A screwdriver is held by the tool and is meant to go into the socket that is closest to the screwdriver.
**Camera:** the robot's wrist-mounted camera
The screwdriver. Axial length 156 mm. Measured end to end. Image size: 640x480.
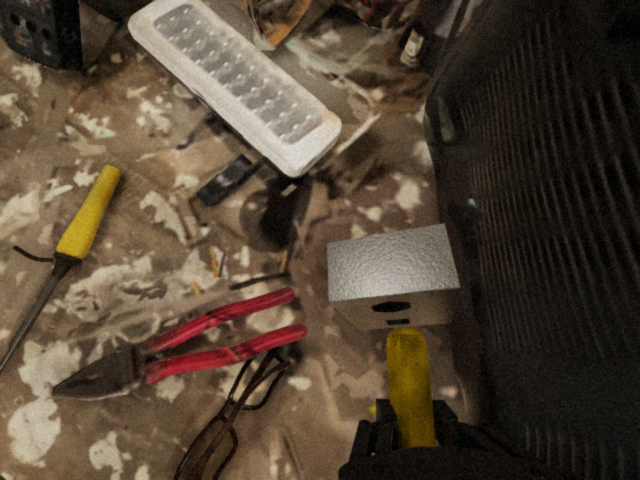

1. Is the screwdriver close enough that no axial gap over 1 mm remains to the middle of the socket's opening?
No
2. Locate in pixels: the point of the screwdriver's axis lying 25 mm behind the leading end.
(408, 370)
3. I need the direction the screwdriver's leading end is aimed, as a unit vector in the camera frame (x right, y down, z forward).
[0.02, -0.95, 0.30]
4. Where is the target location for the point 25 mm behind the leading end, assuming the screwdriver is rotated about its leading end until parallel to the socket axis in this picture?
(412, 370)
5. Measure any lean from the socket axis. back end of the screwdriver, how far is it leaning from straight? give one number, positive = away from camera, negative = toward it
+10°
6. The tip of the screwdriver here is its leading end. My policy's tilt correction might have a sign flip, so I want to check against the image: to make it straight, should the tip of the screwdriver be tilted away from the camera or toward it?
The tip should be tilted away from the camera.
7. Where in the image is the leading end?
(405, 327)
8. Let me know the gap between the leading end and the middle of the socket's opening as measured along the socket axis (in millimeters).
13.7
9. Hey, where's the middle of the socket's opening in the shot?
(390, 307)
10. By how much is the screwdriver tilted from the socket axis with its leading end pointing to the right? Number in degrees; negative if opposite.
5
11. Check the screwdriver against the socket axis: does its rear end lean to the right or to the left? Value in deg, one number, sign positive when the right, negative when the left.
-5
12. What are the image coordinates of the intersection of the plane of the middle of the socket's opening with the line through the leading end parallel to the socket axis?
(402, 306)
